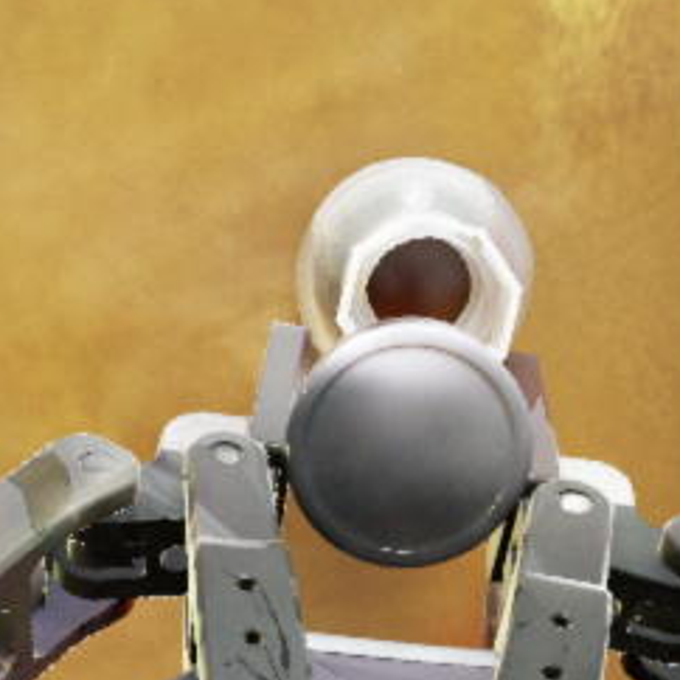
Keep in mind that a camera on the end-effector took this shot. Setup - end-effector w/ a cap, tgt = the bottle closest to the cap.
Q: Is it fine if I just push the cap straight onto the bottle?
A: No. Shift the cap 4 mm right and 18 mm toward the top of the picture. Then guide it straight on.
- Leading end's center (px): (405, 428)
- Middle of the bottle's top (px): (429, 306)
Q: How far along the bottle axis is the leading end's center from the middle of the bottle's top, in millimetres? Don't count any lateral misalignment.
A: Can't tell exactly from nearly end-on: probably 7 to 28 mm. A look from the side would settle it.
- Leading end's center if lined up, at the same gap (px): (433, 311)
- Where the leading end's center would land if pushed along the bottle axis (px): (403, 417)
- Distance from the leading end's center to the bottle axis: 19 mm
